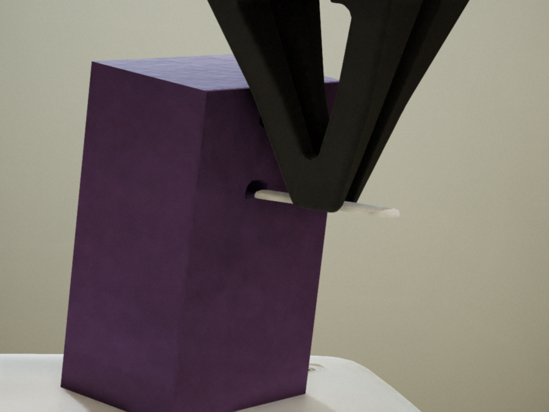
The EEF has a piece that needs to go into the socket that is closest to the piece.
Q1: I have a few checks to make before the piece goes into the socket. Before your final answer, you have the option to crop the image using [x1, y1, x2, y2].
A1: [200, 140, 300, 240]
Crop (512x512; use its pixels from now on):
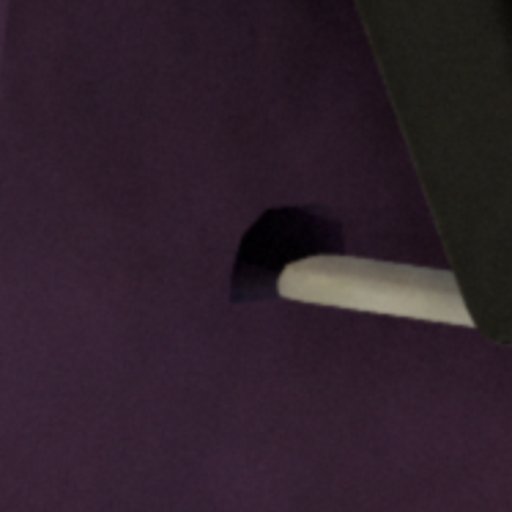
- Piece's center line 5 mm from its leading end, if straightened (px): (354, 290)
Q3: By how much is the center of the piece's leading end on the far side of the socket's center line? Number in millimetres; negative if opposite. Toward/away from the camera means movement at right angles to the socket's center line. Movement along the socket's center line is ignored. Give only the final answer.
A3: -4.3
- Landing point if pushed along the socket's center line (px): (237, 256)
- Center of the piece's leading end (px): (287, 271)
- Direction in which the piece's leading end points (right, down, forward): [-0.83, -0.12, 0.54]
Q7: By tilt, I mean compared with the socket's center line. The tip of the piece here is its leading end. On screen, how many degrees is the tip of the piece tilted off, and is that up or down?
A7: 7°, down
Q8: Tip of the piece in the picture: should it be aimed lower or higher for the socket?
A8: higher
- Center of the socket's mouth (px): (289, 251)
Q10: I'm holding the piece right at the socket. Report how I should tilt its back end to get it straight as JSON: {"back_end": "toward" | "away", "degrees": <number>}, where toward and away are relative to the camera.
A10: {"back_end": "toward", "degrees": 6}
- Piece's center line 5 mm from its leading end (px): (362, 281)
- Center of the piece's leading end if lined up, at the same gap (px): (339, 266)
